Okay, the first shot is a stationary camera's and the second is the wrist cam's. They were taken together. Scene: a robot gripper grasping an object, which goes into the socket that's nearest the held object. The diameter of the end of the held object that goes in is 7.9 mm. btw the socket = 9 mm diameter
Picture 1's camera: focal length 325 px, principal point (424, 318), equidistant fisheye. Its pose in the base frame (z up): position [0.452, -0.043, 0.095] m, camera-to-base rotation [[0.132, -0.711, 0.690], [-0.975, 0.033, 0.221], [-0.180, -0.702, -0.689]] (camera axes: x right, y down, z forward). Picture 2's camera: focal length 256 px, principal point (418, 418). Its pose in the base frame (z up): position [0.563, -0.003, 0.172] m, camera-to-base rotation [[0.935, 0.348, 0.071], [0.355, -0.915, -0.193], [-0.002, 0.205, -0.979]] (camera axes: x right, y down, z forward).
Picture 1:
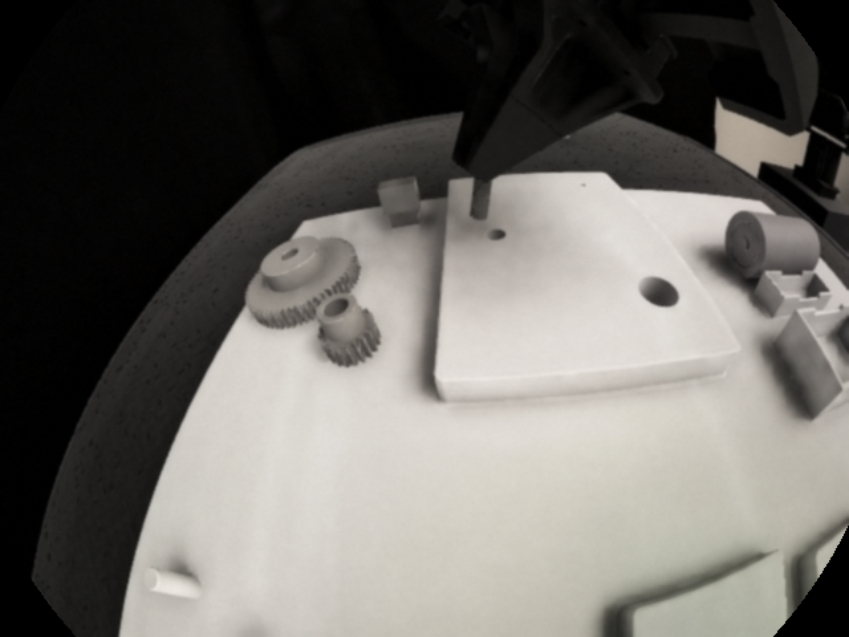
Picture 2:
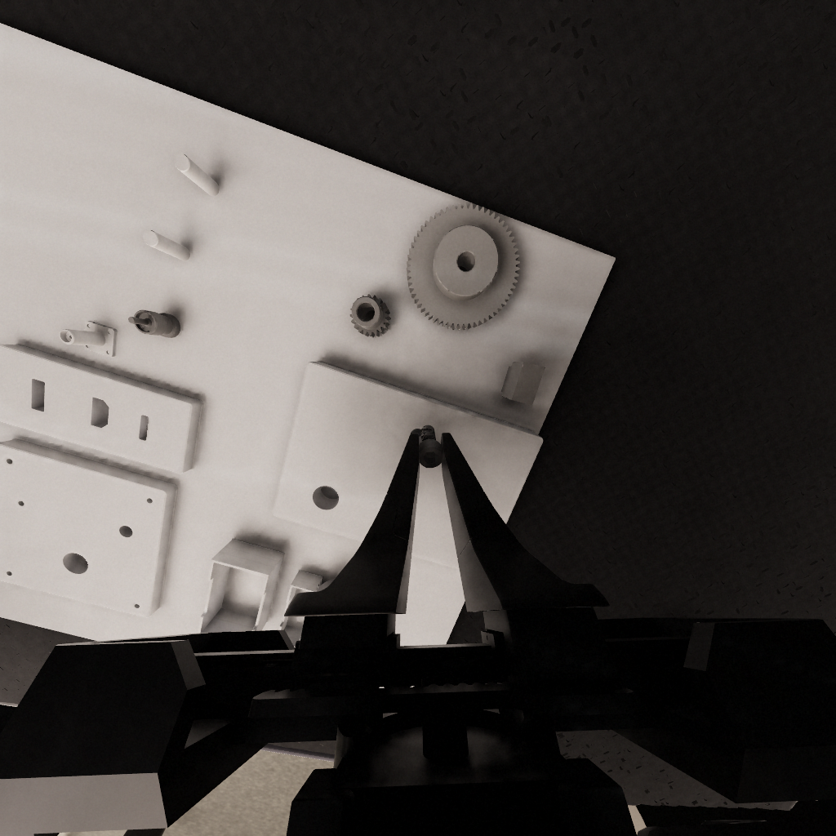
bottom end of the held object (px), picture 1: (478, 216)
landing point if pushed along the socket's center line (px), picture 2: (427, 427)
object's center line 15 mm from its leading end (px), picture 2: (429, 443)
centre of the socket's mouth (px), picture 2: (417, 435)
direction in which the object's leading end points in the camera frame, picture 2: [-0.02, -0.42, 0.91]
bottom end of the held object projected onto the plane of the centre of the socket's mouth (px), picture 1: (479, 231)
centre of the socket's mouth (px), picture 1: (495, 234)
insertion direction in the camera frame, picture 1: [0.18, 0.70, 0.69]
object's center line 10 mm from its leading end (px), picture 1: (481, 195)
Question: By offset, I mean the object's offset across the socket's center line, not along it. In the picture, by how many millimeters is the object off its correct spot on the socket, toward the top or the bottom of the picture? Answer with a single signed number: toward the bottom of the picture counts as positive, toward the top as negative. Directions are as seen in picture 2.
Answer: -5.3 mm
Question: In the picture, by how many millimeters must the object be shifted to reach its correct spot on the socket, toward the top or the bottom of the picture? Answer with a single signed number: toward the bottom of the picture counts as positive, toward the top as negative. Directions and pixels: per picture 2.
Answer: +5.3 mm
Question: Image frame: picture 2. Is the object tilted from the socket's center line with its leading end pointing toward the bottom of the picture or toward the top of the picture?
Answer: up
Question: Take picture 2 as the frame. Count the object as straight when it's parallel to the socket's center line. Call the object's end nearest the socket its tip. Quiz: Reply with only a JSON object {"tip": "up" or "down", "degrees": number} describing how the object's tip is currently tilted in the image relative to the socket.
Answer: {"tip": "up", "degrees": 13}
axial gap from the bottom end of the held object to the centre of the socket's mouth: 7.4 mm
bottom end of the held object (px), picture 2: (427, 430)
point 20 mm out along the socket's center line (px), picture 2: (417, 445)
